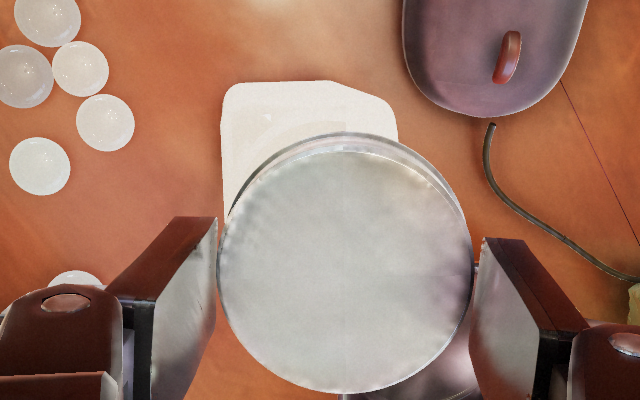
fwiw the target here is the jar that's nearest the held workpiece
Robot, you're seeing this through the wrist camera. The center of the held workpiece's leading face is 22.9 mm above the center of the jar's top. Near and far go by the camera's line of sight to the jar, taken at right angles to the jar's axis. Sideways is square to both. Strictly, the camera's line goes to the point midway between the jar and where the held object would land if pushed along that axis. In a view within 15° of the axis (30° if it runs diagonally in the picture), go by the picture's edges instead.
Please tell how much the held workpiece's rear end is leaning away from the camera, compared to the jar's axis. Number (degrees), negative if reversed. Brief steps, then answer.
Leading end at (344, 254)
10 mm back along its center line: (344, 273)
If it were straight, that would be at (355, 273)
The difference has a component of 4.6 px towards the camera
At about 5.69 px/mm, that's 4.6 / 5.69 = 0.8 mm
Its rear end leans asin(0.8 / 10) = 5° that way, so its leading end points away from the camera
So: -5

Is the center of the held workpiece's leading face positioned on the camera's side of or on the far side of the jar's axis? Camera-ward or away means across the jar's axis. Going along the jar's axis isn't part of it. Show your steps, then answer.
Leading end at (344, 254), jar at (325, 211)
Gap along the axis ≈ 22.9 mm
Pushed straight on, it lands at (326, 220)
Its miss has a component of 7.7 px away from the camera
Scale that way ≈ 4.57 px/mm
Offset = 7.7 / 4.57 = 1.7 mm
So: Far side

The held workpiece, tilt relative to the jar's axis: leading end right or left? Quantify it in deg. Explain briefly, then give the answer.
Leading end at (344, 254)
10 mm back along its center line: (344, 273)
If it were straight, that would be at (355, 273)
The difference has a component of 9.3 px left
At about 6.12 px/mm, that's 9.3 / 6.12 = 1.5 mm
Its rear end leans asin(1.5 / 10) = 9° that way, so its leading end points right
So: Right, 9°

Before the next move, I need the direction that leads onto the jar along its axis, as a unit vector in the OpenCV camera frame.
[-0.14, -0.24, 0.96]

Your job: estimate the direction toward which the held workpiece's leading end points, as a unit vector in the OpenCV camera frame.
[0.04, -0.24, 0.97]

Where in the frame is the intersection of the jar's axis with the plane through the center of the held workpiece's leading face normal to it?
(344, 244)

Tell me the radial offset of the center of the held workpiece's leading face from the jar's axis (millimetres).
1.8 mm
